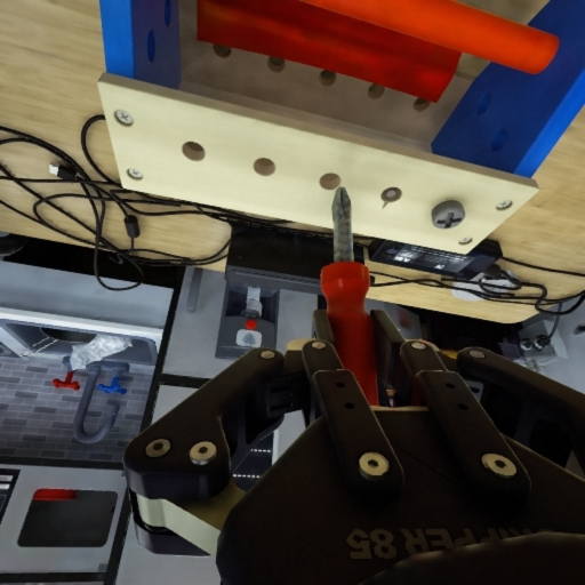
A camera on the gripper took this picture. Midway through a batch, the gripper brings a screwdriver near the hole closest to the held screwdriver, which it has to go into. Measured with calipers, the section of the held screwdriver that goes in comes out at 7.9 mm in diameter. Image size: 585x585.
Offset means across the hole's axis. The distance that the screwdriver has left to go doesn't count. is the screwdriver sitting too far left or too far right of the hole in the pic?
too far right
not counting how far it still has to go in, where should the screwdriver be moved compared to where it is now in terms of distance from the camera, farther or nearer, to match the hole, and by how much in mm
farther, 5.2 mm
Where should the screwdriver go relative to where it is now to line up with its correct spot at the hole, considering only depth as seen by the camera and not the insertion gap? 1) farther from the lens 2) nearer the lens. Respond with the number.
1
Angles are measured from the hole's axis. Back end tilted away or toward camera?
away
